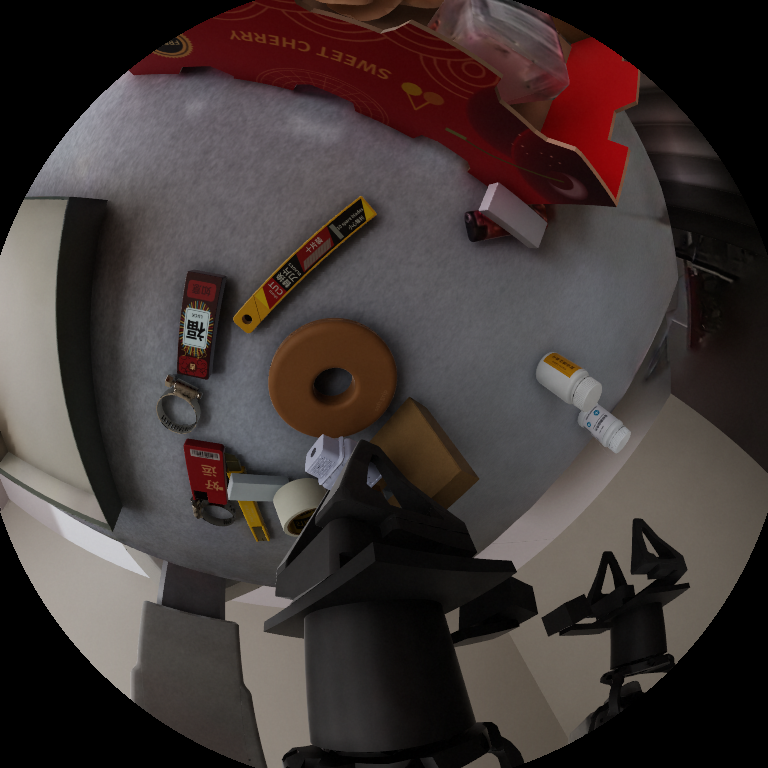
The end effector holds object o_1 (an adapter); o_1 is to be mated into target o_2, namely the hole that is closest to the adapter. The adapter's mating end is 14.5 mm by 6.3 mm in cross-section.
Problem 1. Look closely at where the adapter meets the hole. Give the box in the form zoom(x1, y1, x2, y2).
zoom(290, 400, 420, 530)
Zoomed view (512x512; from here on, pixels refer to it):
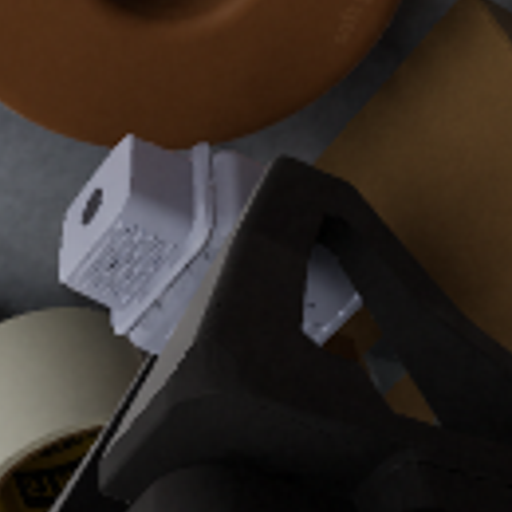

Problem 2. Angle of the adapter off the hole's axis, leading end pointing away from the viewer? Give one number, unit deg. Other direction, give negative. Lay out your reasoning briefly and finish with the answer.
Leading end at (378, 332)
50 mm back along its center line: (118, 219)
If it were straight, that would be at (128, 234)
The difference has a component of 16.4 px away from the viewer
At about 2.92 px/mm, that's 16.4 / 2.92 = 5.6 mm
Its tail end leans asin(5.6 / 50) = 6° that way, so its leading end points toward the viewer
Answer: -6

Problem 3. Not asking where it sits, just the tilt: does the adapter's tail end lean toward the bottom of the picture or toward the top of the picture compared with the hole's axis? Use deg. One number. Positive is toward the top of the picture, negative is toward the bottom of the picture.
2

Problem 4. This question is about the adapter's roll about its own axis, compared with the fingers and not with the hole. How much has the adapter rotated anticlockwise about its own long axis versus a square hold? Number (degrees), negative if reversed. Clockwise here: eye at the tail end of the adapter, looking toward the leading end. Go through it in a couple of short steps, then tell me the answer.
Across its leading end, its midline runs from (352, 356) to (405, 306)
Square in the fingers, that would run from (352, 357) to (405, 306)
So it's rolled about 1° clockwise
Answer: -1
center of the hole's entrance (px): (407, 341)
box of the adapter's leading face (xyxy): [350, 293, 408, 370]
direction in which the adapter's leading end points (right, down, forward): [0.78, 0.49, 0.39]
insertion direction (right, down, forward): [0.73, 0.47, 0.50]
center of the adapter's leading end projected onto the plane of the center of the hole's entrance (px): (405, 342)
